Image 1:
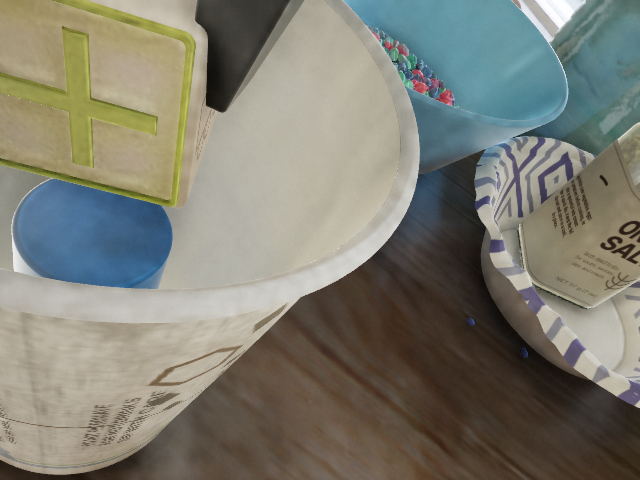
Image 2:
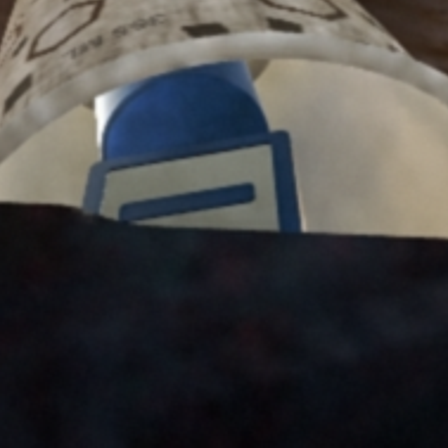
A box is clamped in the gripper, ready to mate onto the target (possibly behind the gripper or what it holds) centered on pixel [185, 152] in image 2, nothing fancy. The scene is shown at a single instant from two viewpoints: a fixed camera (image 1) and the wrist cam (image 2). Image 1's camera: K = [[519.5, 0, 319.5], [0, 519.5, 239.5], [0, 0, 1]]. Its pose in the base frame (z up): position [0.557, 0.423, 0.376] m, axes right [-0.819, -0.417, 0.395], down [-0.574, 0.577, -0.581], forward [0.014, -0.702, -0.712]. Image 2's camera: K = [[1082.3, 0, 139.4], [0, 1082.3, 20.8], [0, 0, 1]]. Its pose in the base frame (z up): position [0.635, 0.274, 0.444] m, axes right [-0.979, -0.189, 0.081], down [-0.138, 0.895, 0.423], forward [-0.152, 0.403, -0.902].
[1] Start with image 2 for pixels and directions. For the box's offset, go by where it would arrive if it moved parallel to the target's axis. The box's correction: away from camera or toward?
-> Away from the camera.

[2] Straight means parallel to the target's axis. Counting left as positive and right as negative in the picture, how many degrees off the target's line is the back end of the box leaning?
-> 6°

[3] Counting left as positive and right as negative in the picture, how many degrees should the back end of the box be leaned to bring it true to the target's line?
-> -6°
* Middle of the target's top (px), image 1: (97, 225)
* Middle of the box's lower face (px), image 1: (117, 128)
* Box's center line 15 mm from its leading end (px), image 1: (119, 48)
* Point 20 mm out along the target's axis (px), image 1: (107, 154)
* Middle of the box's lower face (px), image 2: (206, 230)
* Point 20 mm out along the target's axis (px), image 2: (201, 222)
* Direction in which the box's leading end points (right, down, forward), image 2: [0.02, -0.44, 0.90]
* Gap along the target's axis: 25 mm
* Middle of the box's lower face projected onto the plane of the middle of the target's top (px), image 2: (186, 143)
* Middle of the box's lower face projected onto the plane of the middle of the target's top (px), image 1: (103, 219)

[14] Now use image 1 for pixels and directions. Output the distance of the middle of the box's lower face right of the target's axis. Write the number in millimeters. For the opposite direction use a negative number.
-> +1

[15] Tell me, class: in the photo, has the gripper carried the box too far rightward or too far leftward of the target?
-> It has carried it too far rightward.
